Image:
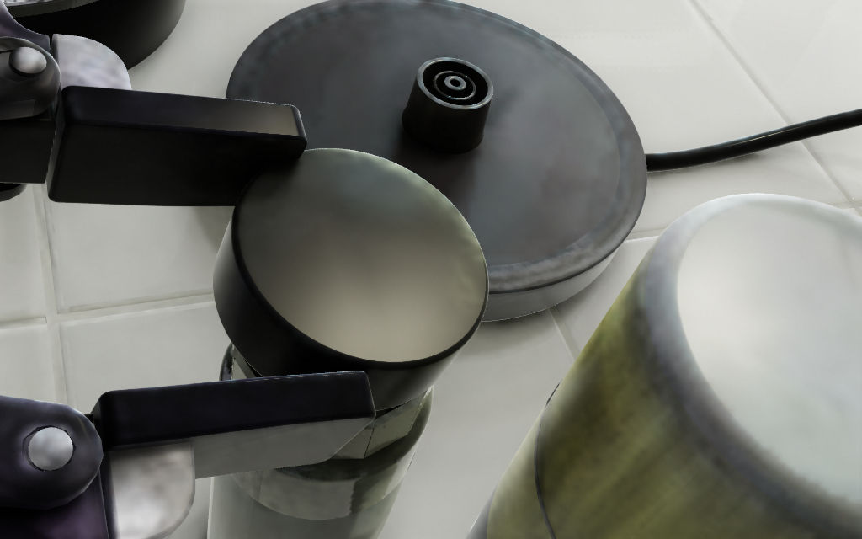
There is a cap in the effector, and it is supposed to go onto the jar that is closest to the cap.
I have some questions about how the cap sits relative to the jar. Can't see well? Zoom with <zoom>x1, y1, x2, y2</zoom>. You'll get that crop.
<zoom>80, 10, 550, 480</zoom>
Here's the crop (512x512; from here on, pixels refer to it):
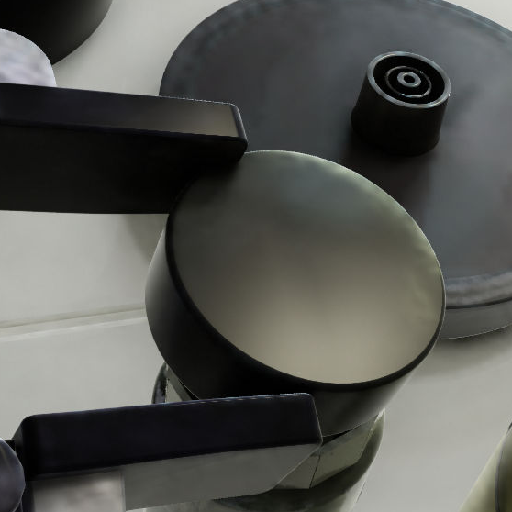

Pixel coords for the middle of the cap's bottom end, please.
(282,314)

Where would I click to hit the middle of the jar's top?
(282,357)

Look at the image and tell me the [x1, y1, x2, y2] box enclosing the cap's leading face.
[144, 206, 408, 439]

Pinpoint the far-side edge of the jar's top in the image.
(302,271)

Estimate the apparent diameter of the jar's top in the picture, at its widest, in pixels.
228

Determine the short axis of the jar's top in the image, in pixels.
187

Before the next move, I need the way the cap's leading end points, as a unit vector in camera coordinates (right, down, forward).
[-0.39, 0.59, 0.71]

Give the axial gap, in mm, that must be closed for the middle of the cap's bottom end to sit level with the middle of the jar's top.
13.0 mm

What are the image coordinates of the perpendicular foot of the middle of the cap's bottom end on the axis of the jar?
(293,311)

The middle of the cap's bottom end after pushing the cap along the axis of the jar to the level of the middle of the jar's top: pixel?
(272,360)

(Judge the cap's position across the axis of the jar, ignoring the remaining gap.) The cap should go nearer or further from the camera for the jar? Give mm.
Further, 1.1 mm.

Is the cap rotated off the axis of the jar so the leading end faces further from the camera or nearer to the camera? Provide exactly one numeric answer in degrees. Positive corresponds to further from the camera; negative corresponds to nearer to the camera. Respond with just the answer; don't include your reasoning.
-2

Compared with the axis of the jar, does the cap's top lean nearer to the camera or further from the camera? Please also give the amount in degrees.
2° further

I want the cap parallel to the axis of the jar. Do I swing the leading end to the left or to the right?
right

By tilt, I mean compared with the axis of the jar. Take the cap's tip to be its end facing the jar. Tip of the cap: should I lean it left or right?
Right.

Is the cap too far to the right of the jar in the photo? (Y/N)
N

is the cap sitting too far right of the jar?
no
